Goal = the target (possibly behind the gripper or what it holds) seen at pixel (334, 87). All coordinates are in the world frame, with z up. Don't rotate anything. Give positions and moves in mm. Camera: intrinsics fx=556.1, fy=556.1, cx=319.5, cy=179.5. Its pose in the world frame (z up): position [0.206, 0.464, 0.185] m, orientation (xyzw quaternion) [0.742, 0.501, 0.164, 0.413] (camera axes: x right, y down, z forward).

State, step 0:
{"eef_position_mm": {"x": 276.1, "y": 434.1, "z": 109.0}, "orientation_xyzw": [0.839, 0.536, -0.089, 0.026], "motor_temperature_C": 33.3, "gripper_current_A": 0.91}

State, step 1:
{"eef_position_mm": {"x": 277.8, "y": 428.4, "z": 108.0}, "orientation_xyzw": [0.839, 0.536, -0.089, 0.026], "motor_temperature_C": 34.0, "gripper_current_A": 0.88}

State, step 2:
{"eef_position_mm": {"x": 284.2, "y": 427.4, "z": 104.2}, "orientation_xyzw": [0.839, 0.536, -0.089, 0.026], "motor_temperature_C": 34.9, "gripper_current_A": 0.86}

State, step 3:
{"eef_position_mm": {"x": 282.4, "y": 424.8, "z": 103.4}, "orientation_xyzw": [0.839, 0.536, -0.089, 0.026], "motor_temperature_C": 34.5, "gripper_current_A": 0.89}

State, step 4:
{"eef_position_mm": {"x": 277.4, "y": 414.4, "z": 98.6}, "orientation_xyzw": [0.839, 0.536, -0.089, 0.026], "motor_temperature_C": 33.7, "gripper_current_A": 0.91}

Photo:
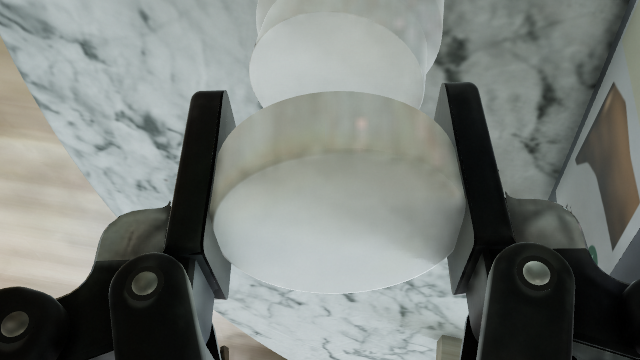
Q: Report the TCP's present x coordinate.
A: 277.4 mm

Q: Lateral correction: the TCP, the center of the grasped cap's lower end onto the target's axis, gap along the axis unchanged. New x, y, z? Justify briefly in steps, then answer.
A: Now at {"x": 277.4, "y": 414.4, "z": 98.6}
Move by {"x": -0.4, "y": -4.8, "z": 0.0}
x: 277.4 - 0.4 = 277.0
y: 414.4 - 4.8 = 409.6
z: 98.6 + 0.0 = 98.6
Answer: {"x": 277.0, "y": 409.6, "z": 98.6}

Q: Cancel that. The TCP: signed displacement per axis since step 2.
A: {"x": -6.8, "y": -13.0, "z": -5.6}
